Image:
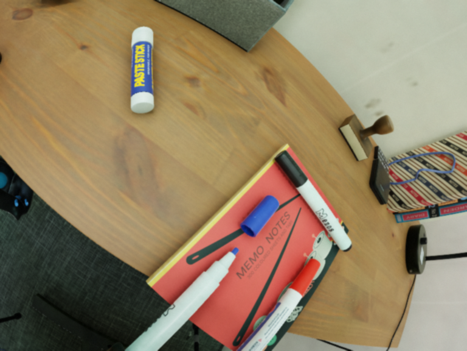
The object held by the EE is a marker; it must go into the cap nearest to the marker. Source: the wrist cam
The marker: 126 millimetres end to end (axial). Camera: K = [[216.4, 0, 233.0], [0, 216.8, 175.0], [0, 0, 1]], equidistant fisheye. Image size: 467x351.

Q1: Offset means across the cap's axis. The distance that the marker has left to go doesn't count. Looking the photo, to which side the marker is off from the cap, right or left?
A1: Right

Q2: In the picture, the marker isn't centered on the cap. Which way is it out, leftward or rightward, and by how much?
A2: Rightward, 3 mm

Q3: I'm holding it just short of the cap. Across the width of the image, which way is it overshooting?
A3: To the right.
